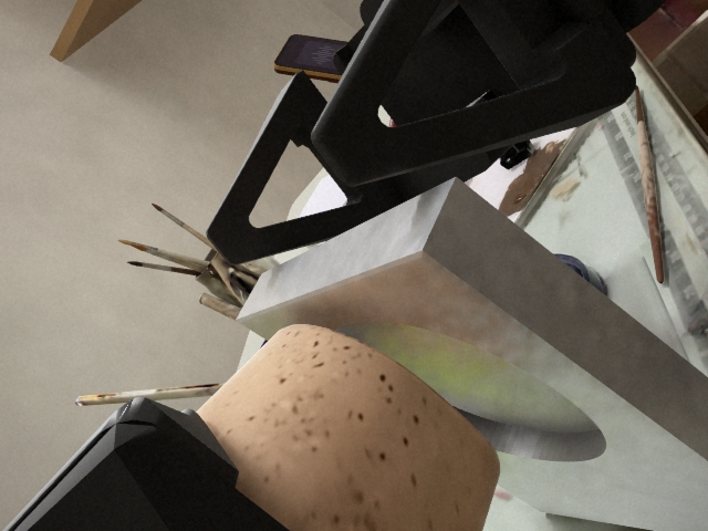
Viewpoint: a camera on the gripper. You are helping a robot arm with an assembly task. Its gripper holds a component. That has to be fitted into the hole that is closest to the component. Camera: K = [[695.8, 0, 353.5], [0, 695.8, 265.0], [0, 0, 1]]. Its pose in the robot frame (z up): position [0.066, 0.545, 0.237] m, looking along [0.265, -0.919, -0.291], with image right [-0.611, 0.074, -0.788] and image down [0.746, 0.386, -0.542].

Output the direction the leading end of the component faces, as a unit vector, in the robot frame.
[-0.77, -0.62, -0.13]
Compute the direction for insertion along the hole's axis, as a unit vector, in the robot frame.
[-0.75, -0.66, 0.00]
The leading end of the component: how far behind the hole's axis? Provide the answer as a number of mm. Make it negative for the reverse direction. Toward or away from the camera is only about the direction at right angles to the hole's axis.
1
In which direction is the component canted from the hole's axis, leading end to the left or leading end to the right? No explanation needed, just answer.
right
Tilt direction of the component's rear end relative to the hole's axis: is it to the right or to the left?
left
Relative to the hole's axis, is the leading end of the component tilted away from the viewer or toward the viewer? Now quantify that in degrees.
2 deg away
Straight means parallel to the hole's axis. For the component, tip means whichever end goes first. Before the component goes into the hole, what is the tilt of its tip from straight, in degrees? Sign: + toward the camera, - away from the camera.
-2°
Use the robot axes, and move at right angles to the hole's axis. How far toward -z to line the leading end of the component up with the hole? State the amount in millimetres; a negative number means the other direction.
17
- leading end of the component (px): x=384, y=400
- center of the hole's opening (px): x=457, y=397
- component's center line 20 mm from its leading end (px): x=348, y=457
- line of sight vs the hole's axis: 72 deg
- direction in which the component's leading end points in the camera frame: [0.53, -0.74, 0.41]
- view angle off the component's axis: 74 deg
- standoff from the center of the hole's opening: 10 mm
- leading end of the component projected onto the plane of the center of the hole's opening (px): x=396, y=372
